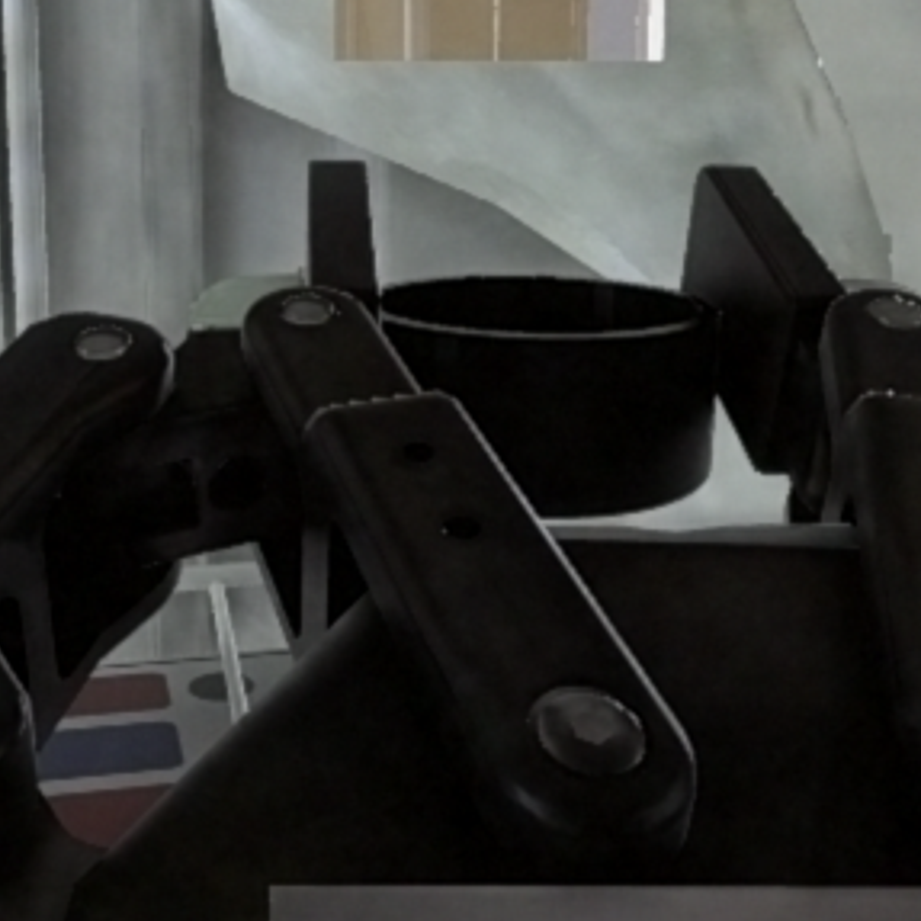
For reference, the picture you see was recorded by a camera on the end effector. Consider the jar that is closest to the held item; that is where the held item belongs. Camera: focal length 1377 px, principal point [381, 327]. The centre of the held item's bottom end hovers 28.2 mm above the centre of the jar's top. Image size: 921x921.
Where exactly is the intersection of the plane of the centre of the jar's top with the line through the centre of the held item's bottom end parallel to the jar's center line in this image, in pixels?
[542, 63]

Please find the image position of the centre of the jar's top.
[495, 62]

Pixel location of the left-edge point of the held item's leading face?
[353, 297]

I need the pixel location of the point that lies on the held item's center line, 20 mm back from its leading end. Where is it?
[529, 461]

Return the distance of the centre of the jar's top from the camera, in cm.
16.5 cm

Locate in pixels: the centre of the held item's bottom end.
[534, 301]
